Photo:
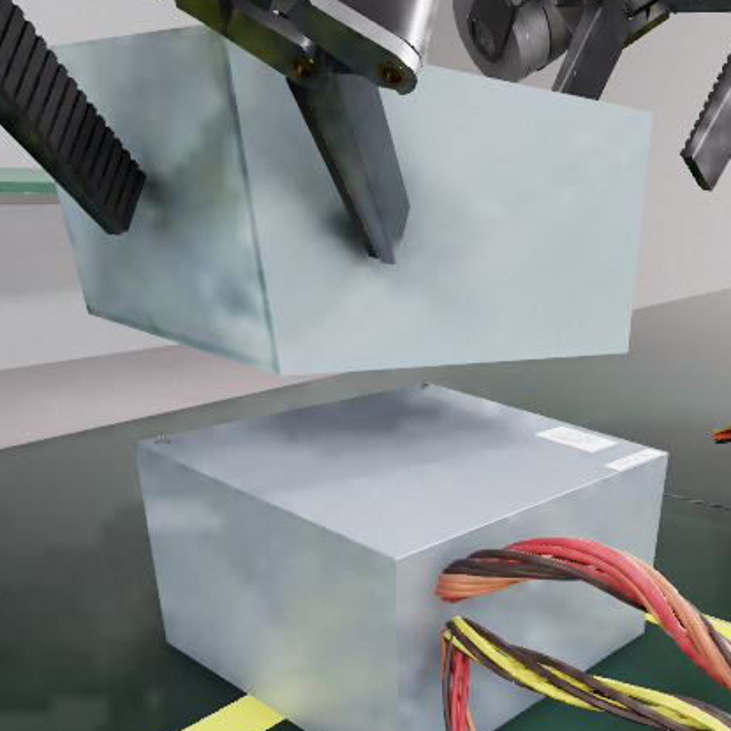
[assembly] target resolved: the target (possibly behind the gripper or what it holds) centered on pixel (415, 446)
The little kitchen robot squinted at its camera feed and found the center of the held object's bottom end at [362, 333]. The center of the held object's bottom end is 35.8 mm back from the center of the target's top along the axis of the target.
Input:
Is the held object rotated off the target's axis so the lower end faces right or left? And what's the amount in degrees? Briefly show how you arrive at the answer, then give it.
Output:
Lower end at [362, 333]
30 mm back along its center line: [361, 252]
If it were straight, that would be at [360, 252]
The difference has a component of 1.2 px right
At about 2.67 px/mm, that's 1.2 / 2.67 = 0.4 mm
Its top leans asin(0.4 / 30) = 1° that way, so its lower end points left
Answer: left, 1°
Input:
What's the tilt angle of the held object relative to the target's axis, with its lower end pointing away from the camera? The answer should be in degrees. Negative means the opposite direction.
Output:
-4
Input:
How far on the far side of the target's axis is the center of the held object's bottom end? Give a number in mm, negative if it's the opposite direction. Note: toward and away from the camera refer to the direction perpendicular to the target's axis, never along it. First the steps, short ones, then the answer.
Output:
Lower end at [362, 333], target at [415, 446]
Gap along the axis ≈ 35.8 mm
Pushed straight on, it lands at [366, 421]
Its miss has a component of 24.7 px farther from the camera
Scale that way ≈ 0.74 px/mm
Offset = 24.7 / 0.74 = 33.4 mm
Answer: 33.4
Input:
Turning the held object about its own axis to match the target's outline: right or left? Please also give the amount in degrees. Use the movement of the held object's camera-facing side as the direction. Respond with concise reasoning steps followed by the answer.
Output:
Across its lower end, its midline runs from [168, 340] to [505, 328]
Matched to the target, that would run from [181, 344] to [492, 325]
So it's rolled about 6° left
Answer: right, 6°
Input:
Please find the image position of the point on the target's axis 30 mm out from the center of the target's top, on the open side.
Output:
[415, 369]
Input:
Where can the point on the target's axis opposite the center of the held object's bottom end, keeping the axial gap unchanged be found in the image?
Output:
[415, 353]
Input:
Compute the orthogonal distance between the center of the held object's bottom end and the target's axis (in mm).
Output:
38.6 mm
